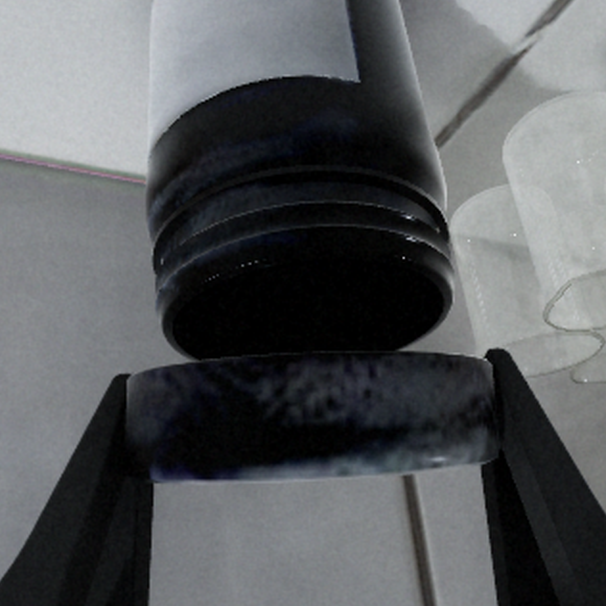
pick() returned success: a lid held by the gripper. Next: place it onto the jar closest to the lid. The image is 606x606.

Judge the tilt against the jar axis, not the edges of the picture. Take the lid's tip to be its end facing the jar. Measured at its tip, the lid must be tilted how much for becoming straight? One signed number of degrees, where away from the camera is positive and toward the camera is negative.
+14°

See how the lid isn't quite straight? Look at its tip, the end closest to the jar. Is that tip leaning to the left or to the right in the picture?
Right

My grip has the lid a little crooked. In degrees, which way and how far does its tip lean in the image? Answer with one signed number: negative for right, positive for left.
-4°

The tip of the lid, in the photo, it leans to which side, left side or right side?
right

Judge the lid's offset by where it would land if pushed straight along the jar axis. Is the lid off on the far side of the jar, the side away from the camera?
No

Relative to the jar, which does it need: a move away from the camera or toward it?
away

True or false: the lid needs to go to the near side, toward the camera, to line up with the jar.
False

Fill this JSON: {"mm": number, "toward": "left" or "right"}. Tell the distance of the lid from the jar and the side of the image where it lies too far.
{"mm": 0.7, "toward": "left"}

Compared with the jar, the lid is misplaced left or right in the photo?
Left

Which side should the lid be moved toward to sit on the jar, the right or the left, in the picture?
right
